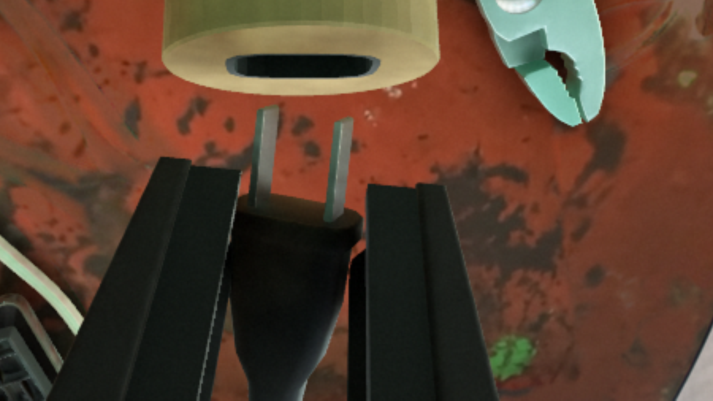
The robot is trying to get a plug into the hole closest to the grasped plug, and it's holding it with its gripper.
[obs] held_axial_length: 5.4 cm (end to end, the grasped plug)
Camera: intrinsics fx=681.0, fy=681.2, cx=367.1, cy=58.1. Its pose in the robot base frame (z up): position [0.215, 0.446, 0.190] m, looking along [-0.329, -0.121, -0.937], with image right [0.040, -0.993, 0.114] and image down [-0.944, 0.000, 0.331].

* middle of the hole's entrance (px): (303, 67)
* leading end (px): (305, 112)
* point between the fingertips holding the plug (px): (297, 232)
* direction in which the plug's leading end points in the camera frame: [0.11, -0.99, -0.07]
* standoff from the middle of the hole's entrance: 9.7 mm
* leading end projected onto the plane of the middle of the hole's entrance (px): (305, 54)

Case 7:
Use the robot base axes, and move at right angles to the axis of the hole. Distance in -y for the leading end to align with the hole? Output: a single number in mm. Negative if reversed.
-0.1

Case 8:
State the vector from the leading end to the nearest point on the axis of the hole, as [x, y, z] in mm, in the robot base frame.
[-4.6, 0.1, -6.6]

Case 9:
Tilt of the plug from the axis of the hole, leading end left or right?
right

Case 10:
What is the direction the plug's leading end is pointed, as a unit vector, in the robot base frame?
[0.96, -0.10, -0.25]

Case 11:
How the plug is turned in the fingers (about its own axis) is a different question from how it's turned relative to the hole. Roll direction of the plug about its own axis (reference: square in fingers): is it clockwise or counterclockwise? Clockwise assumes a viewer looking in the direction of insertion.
counterclockwise

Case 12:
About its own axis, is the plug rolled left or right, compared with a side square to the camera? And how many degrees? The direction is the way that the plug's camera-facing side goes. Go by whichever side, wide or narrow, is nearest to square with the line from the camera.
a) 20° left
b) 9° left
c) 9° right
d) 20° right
a

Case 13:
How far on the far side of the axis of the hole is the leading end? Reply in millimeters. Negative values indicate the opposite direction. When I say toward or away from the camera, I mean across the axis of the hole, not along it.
-8.1

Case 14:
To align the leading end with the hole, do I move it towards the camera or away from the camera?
away

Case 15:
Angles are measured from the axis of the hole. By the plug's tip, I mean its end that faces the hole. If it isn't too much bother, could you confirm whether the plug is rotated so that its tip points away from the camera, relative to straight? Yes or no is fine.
No

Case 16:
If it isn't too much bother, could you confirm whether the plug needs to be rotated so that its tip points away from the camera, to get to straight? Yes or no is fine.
Yes
